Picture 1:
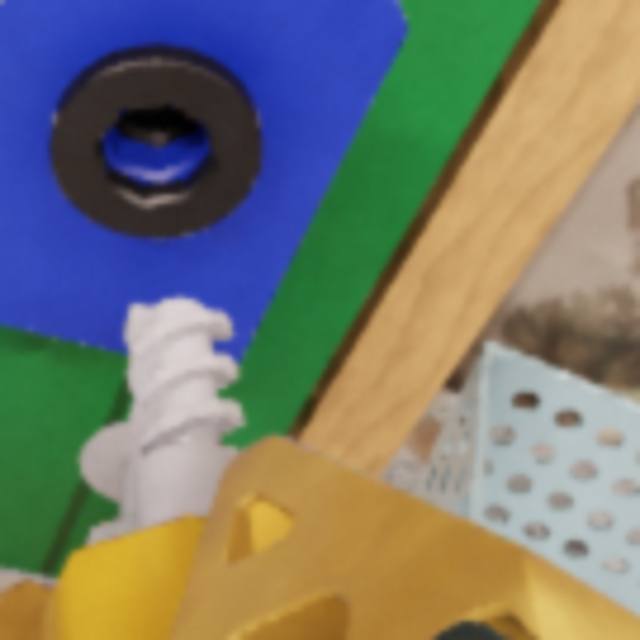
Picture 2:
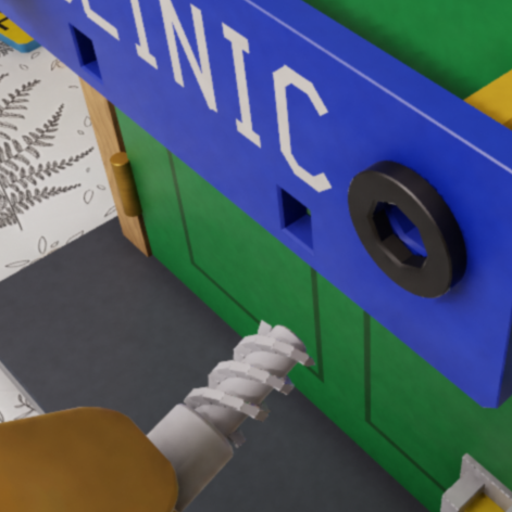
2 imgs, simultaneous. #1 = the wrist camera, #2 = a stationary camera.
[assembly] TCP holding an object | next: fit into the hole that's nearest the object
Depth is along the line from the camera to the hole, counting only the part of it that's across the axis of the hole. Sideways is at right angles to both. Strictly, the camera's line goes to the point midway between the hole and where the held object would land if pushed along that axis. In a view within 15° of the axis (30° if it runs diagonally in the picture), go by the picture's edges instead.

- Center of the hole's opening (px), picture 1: (155, 155)
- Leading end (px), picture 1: (177, 315)
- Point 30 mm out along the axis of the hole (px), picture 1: (153, 337)
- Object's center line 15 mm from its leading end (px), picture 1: (189, 448)
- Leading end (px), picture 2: (292, 338)
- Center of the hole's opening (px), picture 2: (396, 236)
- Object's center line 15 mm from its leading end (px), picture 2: (218, 416)
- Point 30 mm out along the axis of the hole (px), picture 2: (246, 343)
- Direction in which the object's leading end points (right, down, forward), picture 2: [0.59, -0.64, 0.50]
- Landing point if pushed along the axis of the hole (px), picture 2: (409, 252)
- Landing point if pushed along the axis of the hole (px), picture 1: (175, 173)
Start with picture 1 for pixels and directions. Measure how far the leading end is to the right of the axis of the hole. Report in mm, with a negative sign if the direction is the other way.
2.2
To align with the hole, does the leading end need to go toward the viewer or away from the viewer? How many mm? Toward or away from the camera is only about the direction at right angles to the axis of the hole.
Toward, 2.4 mm
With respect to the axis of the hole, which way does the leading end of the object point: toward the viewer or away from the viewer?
Toward
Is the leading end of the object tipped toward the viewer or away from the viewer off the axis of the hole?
Toward
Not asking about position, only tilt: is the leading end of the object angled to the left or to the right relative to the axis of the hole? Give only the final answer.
Left
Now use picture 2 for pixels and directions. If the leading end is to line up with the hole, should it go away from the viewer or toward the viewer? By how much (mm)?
Away, 0.2 mm
